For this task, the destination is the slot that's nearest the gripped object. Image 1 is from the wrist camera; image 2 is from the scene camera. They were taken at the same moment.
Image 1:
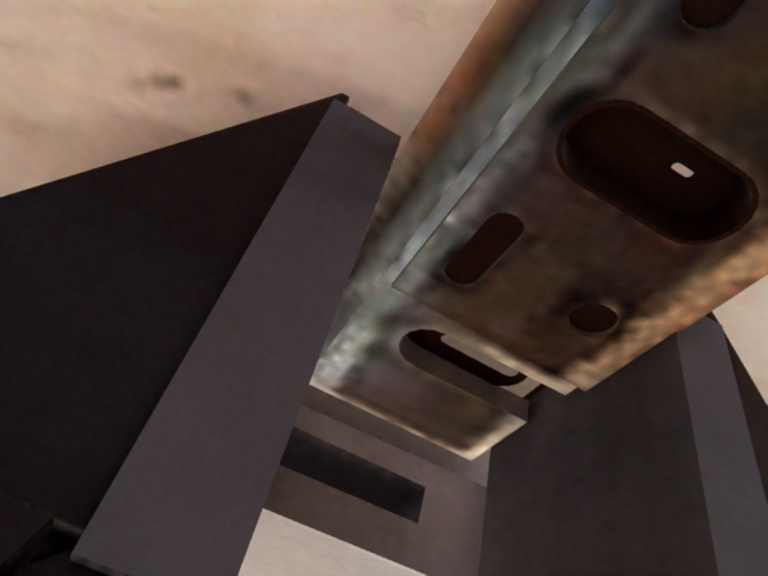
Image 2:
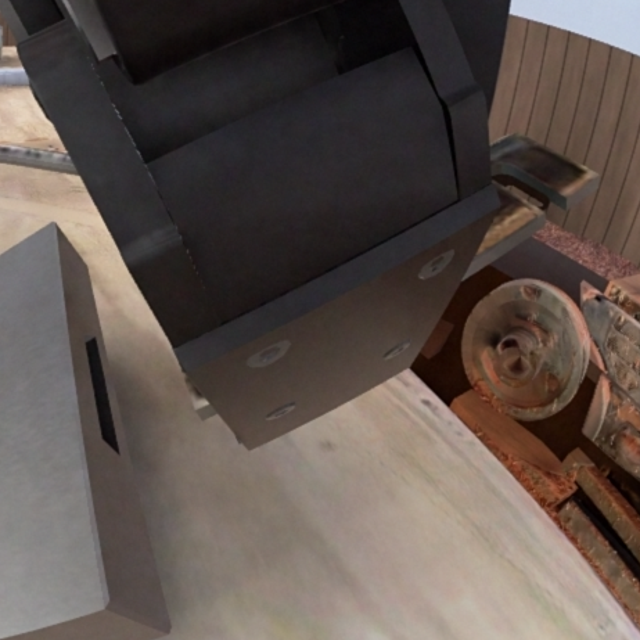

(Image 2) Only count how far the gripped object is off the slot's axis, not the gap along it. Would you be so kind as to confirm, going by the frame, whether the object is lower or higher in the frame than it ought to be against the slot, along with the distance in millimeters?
Lower, 3 mm

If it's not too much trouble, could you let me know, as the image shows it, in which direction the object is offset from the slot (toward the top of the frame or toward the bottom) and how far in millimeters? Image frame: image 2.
Toward the bottom of the frame, 3 mm

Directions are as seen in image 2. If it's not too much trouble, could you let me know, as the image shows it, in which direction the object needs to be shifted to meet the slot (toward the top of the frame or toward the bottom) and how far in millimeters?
Toward the top of the frame, 3 mm

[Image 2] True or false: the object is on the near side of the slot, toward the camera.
False

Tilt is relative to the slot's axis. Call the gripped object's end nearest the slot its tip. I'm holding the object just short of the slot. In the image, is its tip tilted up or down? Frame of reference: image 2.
Up

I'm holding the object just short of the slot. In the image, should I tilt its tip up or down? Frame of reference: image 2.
Down

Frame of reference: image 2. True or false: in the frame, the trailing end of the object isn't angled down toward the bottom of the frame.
False
